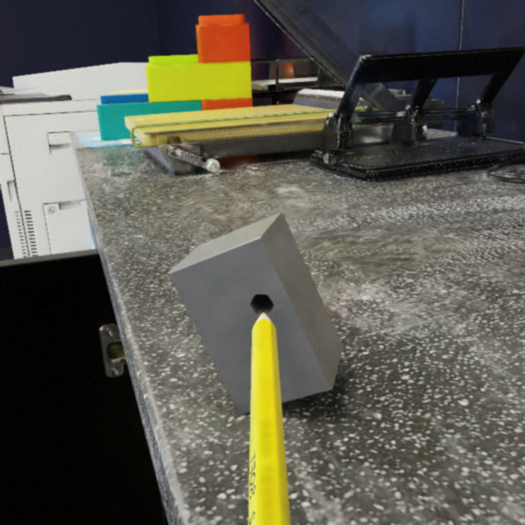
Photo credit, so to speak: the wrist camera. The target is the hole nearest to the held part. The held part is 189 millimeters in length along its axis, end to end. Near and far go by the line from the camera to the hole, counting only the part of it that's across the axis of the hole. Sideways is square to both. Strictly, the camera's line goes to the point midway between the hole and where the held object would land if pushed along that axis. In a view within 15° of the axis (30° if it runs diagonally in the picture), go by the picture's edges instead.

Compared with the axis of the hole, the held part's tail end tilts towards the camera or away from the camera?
towards

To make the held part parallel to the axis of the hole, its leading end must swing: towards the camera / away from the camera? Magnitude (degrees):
towards, 9°
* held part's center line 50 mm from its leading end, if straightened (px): [215, 392]
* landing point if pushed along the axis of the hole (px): [271, 299]
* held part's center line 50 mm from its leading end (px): [265, 390]
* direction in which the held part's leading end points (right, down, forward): [-0.01, -0.31, 0.95]
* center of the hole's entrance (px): [261, 304]
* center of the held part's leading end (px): [263, 312]

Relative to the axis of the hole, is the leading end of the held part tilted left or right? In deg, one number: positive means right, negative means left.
-12

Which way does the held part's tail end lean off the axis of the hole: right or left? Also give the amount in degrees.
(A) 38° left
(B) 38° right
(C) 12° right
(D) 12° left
C
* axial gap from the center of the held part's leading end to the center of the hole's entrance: 11 mm

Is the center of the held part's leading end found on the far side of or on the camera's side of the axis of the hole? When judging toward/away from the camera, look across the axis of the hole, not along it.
camera's side
